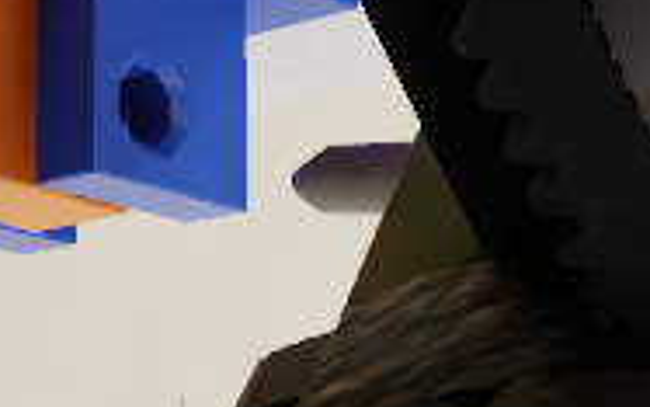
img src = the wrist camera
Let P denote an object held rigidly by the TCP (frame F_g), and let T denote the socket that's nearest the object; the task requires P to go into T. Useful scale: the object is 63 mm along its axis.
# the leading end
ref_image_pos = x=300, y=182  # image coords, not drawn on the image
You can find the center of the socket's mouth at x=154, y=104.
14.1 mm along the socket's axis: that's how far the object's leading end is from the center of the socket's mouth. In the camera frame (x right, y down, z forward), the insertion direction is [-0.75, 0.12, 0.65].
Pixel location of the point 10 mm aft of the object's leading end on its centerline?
x=370, y=179
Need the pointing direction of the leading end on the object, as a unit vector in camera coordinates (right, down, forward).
[-0.56, -0.03, 0.83]
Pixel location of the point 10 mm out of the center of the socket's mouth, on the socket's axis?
x=235, y=84
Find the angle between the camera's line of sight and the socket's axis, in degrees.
50.2°
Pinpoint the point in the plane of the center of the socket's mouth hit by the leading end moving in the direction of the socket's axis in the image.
x=183, y=205
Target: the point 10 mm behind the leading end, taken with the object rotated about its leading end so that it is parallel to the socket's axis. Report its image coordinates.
x=389, y=164
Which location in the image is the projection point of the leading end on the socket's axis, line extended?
x=270, y=76
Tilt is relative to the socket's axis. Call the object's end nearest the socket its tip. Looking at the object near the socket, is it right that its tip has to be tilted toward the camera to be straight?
Yes
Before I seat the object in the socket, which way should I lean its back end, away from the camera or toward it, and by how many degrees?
Away from the camera, by 16.4 degrees.
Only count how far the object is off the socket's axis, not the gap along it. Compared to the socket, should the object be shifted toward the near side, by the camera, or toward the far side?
Toward the near side, 1.0 mm.
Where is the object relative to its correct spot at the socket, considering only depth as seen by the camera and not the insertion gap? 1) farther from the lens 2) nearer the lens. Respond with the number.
1
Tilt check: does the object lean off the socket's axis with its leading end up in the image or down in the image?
Up
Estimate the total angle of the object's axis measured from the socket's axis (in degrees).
17.2°
